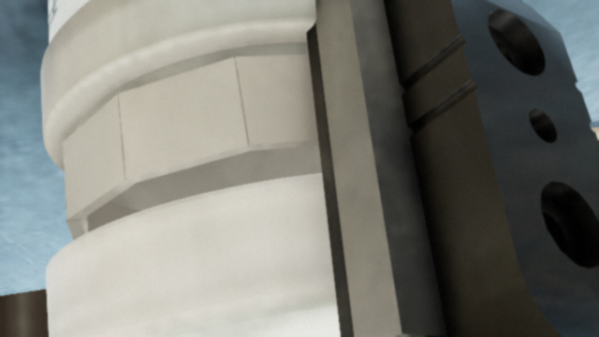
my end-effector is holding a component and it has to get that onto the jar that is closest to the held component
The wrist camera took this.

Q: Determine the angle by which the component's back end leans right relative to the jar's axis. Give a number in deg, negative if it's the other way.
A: 0
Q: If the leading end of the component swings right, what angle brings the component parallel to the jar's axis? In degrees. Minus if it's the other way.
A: 0
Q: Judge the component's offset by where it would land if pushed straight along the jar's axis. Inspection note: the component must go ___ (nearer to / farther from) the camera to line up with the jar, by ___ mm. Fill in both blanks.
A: Nearer to, 2 mm
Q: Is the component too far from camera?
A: Yes
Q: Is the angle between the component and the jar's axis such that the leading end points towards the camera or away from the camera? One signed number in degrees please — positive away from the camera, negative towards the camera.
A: -1
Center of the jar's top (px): (267, 217)
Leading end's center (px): (274, 245)
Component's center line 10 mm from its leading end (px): (288, 327)
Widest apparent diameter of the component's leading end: 449 px
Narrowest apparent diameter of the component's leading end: 101 px
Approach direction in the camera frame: [-0.17, -0.93, 0.33]
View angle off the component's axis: 78°
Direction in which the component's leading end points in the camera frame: [-0.18, -0.93, 0.32]
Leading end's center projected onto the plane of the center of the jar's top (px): (270, 222)
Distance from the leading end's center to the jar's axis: 2 mm
